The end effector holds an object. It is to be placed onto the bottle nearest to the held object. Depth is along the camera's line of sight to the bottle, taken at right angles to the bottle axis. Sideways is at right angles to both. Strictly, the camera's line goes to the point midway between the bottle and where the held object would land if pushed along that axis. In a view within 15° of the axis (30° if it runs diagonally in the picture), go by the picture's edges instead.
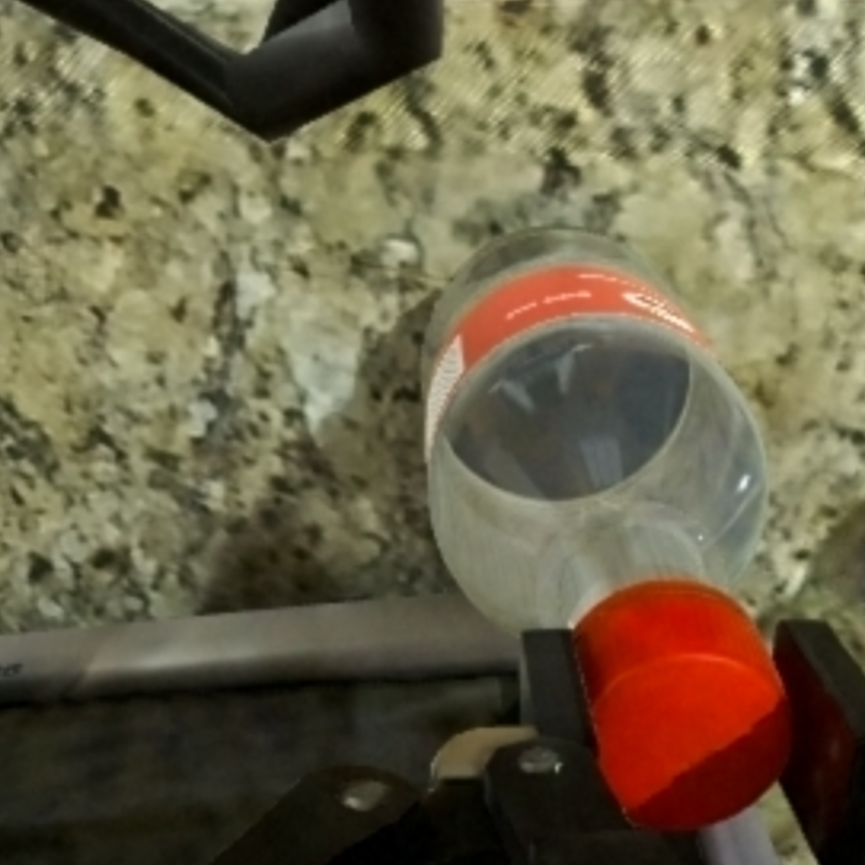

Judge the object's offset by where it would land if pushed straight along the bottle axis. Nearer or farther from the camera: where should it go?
farther
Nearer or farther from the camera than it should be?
nearer
